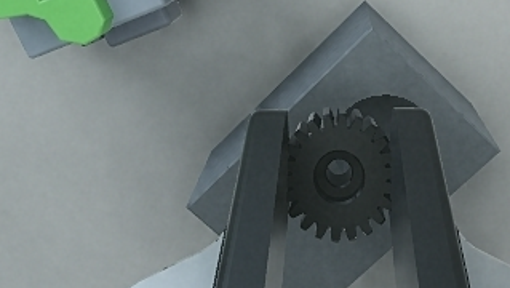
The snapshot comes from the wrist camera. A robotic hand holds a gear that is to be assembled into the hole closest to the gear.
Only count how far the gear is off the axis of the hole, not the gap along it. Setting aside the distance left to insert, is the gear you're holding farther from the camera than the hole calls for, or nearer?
Nearer
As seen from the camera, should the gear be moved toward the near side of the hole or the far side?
far
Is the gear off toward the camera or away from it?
toward
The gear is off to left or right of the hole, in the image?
Left
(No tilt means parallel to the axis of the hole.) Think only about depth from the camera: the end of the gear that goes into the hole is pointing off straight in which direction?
Away from the camera
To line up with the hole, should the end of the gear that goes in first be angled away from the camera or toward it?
toward
